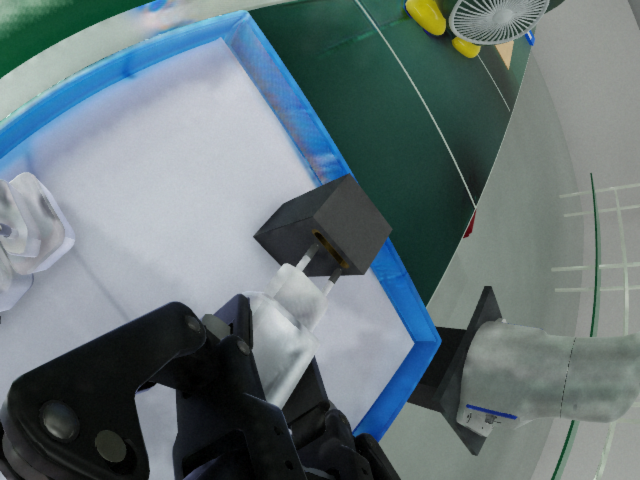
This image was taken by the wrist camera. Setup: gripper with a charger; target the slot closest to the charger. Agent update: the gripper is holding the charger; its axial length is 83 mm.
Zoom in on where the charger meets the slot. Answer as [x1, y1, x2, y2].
[220, 200, 400, 380]
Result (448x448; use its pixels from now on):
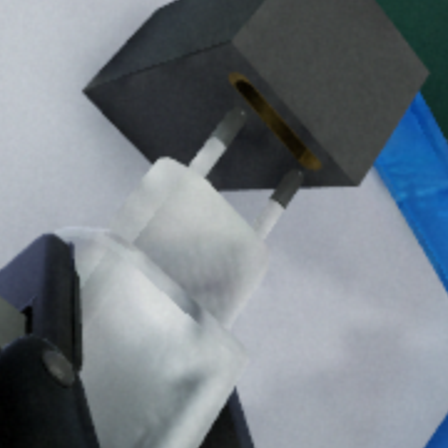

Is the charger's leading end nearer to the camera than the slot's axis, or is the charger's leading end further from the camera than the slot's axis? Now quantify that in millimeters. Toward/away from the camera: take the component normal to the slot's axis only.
6.6 mm further

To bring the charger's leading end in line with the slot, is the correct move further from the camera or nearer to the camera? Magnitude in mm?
6.6 mm nearer

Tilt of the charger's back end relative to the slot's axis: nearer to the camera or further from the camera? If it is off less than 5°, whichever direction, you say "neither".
neither

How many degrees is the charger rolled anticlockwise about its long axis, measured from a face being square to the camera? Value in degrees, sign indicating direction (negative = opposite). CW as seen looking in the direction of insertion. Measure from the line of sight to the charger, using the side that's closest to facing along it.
-25
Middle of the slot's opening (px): (276, 123)
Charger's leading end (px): (271, 141)
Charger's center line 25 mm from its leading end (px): (203, 236)
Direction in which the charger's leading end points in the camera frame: [0.53, -0.70, 0.48]

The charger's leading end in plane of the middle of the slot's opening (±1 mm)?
Yes
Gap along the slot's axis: 0.5 mm
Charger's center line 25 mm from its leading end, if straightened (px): (201, 235)
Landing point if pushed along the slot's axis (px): (272, 139)
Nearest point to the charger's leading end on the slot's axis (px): (274, 125)
